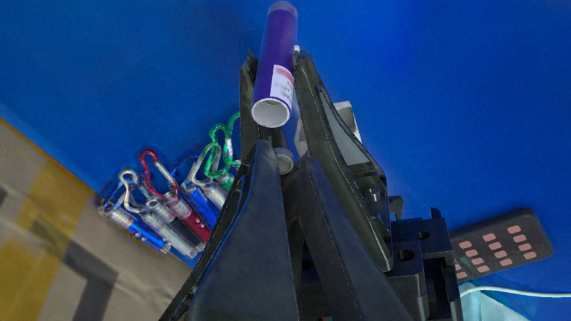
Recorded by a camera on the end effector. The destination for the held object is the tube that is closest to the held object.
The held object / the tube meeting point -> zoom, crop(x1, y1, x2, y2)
crop(240, 70, 360, 190)
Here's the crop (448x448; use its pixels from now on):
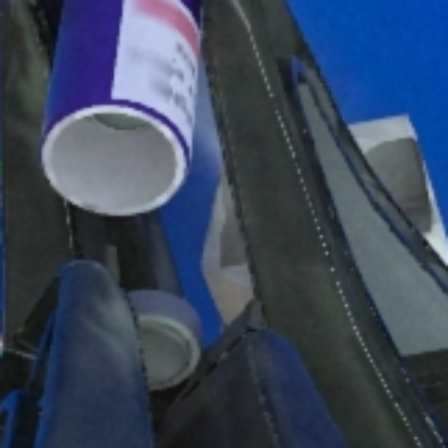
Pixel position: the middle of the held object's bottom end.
[147, 328]
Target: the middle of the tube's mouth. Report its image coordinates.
[113, 161]
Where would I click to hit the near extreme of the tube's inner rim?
[117, 111]
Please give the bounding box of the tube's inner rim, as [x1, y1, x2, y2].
[50, 111, 177, 208]
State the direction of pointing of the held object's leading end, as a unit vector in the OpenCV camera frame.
[-0.01, -0.68, 0.74]
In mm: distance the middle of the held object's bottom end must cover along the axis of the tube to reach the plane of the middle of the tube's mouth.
17 mm
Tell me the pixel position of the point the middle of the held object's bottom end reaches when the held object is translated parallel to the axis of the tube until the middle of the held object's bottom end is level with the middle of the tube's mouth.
[157, 191]
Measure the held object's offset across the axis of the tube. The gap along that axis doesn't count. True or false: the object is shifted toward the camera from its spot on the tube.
False
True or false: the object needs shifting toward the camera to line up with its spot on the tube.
True
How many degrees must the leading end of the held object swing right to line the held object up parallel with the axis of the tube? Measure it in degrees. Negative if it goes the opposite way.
3
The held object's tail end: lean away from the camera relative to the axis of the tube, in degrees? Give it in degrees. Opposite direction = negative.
-3
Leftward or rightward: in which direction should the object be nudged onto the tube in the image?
Leftward
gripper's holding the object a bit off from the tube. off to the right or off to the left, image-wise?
to the right
